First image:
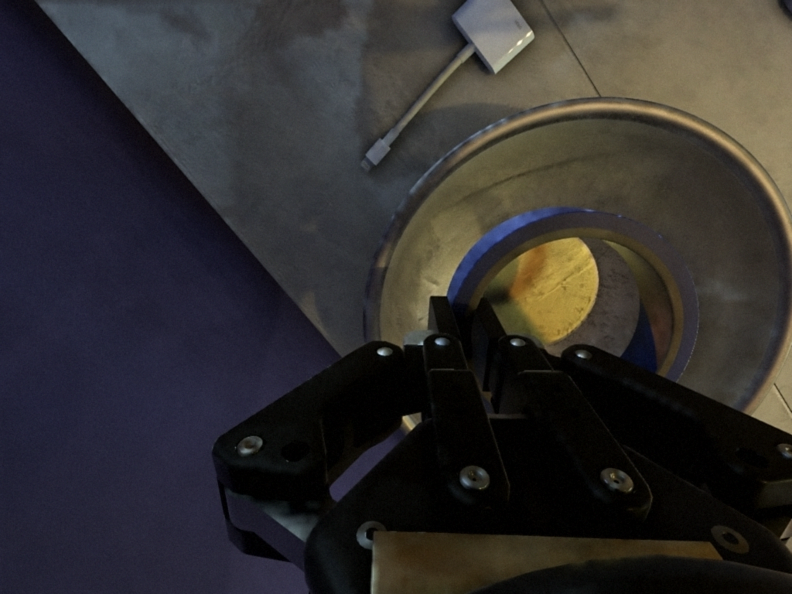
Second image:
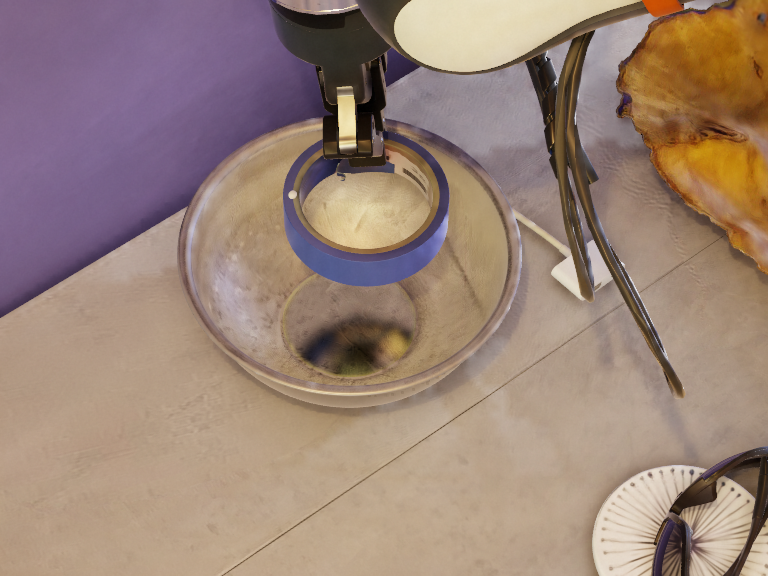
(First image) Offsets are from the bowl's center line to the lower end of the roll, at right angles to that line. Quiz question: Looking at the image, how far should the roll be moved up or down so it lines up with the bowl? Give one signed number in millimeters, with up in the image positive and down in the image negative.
-9.3 mm
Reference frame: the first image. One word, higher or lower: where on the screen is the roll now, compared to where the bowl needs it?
higher
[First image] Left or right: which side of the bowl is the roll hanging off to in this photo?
left
